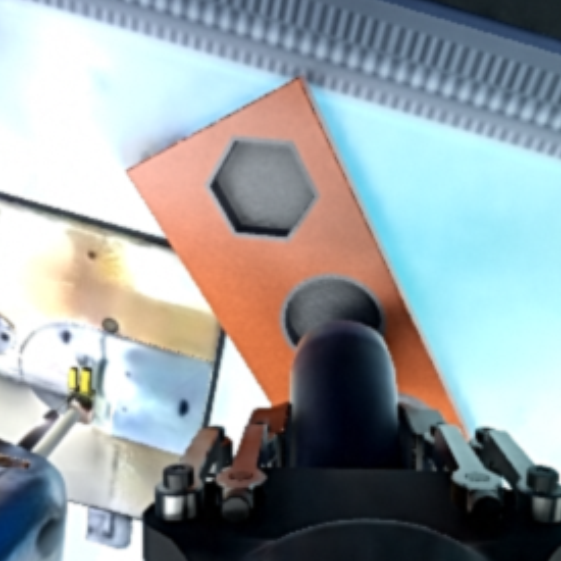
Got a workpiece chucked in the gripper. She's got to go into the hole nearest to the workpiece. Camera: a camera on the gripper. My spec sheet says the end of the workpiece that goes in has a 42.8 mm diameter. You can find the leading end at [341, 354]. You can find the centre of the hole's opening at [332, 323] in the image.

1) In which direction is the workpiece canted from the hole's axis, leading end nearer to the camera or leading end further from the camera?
nearer
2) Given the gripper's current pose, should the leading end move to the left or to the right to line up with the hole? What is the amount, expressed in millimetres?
left, 6.5 mm
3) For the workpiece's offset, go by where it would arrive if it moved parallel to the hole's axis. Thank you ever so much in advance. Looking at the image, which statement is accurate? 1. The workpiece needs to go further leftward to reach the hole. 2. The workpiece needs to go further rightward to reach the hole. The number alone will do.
1
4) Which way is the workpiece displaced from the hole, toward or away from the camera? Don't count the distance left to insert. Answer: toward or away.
away
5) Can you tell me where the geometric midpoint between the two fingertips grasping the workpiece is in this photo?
[342, 408]
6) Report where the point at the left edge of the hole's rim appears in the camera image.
[284, 314]
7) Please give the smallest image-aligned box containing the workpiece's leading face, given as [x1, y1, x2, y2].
[296, 318, 387, 387]
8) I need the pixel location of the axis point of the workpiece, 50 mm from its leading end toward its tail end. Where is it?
[345, 443]
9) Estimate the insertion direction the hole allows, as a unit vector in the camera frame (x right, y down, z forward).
[0.12, -0.47, 0.88]
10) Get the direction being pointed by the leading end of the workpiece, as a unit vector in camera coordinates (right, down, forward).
[0.00, -0.61, 0.79]
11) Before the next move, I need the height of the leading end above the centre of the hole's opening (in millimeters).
11.3 mm
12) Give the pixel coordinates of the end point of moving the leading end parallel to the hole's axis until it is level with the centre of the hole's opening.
[343, 342]
